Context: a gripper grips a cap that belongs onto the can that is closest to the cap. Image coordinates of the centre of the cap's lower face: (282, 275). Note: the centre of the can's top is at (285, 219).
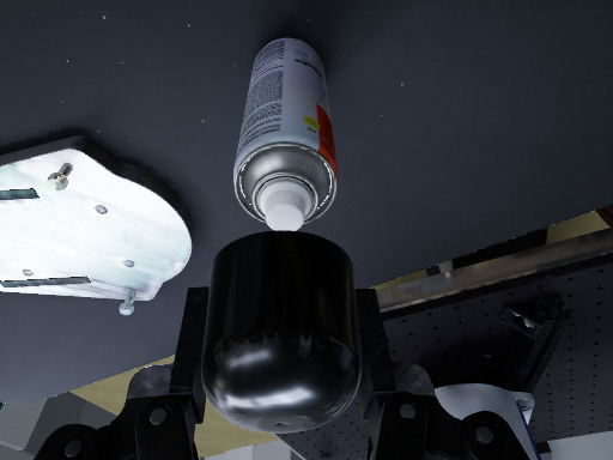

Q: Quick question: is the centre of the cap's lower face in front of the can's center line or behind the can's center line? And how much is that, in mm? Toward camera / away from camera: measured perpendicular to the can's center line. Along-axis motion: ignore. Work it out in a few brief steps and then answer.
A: Leading end at (282, 275), can at (285, 219)
Gap along the axis ≈ 37.8 mm
Pushed straight on, it lands at (284, 210)
Its miss has a component of 9.6 px toward the viewer
Scale that way ≈ 1.71 px/mm
Offset = 9.6 / 1.71 = 5.6 mm
Final answer: 5.6 mm in front

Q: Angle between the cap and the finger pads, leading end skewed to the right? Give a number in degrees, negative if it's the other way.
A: 1

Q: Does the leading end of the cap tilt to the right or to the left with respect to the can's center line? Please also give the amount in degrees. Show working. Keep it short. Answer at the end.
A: Leading end at (282, 275)
50 mm back along its center line: (282, 416)
If it were straight, that would be at (279, 407)
The difference has a component of 2.8 px to the right
At about 3.44 px/mm, that's 2.8 / 3.44 = 0.8 mm
Its tail end leans asin(0.8 / 50) = 1° that way, so its leading end points to the left
Final answer: 1° left

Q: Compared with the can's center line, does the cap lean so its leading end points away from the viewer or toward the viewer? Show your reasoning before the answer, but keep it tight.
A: If it were straight, the cap would be seen about 49° from end-on
It's seen about 56° from end-on
Its tail end leans 56 - 49 = 7° away from the viewer, so its leading end points toward the viewer
Final answer: toward
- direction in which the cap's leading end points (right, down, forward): [-0.03, -0.77, 0.64]
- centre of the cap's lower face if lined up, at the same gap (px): (283, 284)
